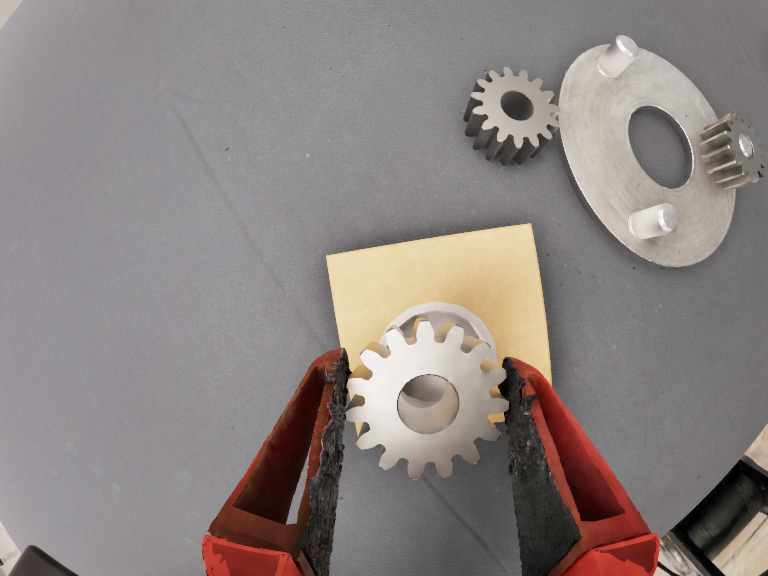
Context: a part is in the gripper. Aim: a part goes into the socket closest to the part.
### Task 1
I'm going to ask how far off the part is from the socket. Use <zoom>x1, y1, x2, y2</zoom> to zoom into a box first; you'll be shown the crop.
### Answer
<zoom>260, 250, 530, 520</zoom>
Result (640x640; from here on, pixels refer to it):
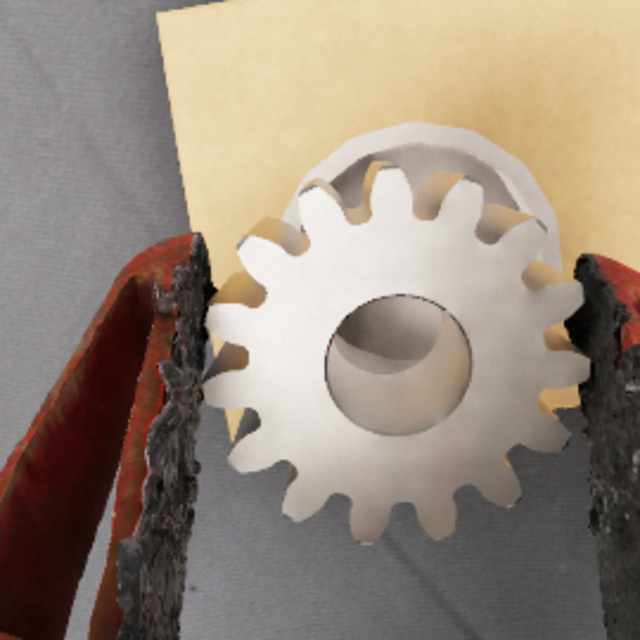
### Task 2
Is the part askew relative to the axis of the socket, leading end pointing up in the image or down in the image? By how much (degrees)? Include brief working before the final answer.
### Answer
Leading end at (385, 320)
20 mm back along its center line: (395, 355)
If it were straight, that would be at (392, 368)
The difference has a component of 13.6 px up in the image
At about 8.44 px/mm, that's 13.6 / 8.44 = 1.6 mm
Its rear end leans asin(1.6 / 20) = 5° that way, so its leading end points down in the image
Answer: 5 degrees down
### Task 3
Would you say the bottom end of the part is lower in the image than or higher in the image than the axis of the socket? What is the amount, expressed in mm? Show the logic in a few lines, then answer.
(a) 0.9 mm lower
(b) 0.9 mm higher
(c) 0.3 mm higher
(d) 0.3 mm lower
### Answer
Leading end at (385, 320), socket at (419, 269)
Gap along the axis ≈ 35.7 mm
Pushed straight in, it lands at (377, 264)
Its miss has a component of 5.2 px up in the image
Scale that way ≈ 5.57 px/mm
Offset = 5.2 / 5.57 = 0.9 mm
Answer: b
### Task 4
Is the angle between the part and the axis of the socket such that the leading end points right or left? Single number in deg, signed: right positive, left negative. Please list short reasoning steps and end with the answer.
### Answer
Leading end at (385, 320)
20 mm back along its center line: (395, 355)
If it were straight, that would be at (392, 368)
The difference has a component of 3.0 px right
At about 9.02 px/mm, that's 3.0 / 9.02 = 0.3 mm
Its rear end leans asin(0.3 / 20) = 1° that way, so its leading end points left
Answer: -1
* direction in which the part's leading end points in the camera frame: [0.05, 0.07, 1.00]
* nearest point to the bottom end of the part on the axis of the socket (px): (439, 326)
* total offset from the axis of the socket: 7.4 mm
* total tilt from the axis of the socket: 5 degrees
